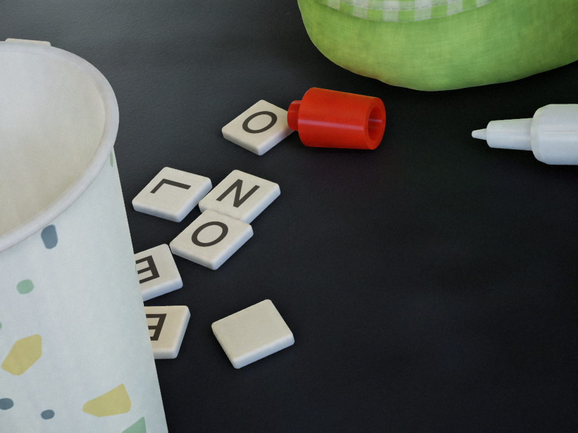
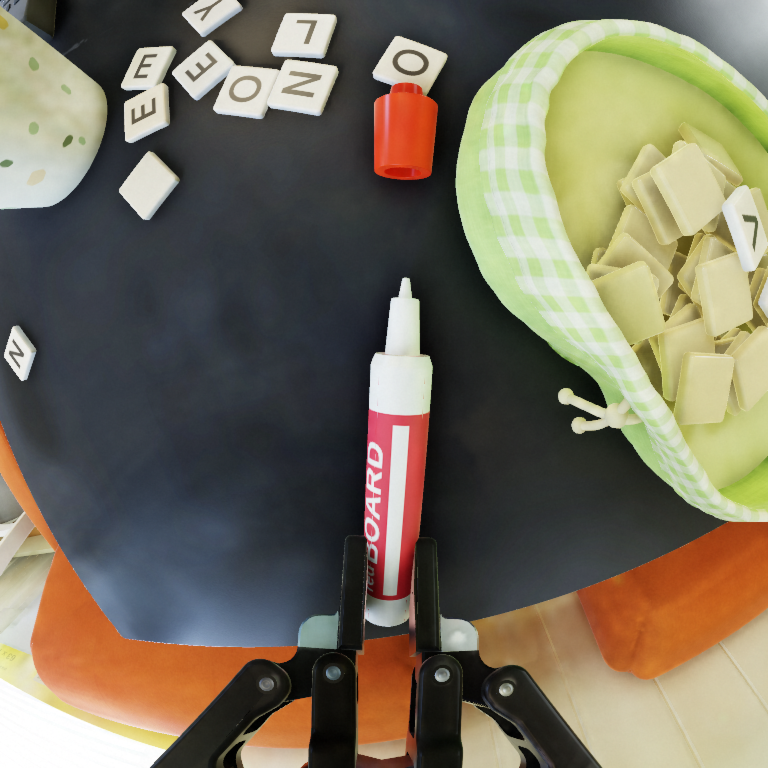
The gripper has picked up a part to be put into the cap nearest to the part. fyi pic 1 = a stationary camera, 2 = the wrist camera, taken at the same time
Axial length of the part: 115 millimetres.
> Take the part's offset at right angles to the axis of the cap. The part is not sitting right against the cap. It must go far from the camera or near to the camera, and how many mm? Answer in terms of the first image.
Near to the camera, by 3.4 mm.

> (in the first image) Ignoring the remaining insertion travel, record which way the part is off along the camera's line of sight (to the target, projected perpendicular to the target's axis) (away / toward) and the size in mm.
Away, 3.4 mm

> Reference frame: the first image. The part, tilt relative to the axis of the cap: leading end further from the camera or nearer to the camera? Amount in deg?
4° further

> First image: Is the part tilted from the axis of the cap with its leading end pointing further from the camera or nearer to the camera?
Further
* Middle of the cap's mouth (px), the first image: (375, 123)
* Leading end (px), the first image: (472, 134)
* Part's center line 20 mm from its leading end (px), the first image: (533, 134)
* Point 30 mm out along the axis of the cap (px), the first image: (466, 132)
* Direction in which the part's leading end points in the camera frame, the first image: [-0.86, -0.02, 0.51]
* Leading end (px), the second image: (406, 278)
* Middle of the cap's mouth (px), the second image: (402, 172)
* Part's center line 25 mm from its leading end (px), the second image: (401, 364)
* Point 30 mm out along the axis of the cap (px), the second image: (397, 274)
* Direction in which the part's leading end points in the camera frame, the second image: [0.05, -0.99, -0.14]
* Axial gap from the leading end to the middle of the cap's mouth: 30.8 mm
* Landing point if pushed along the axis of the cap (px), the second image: (411, 175)
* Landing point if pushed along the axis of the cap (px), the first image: (379, 124)
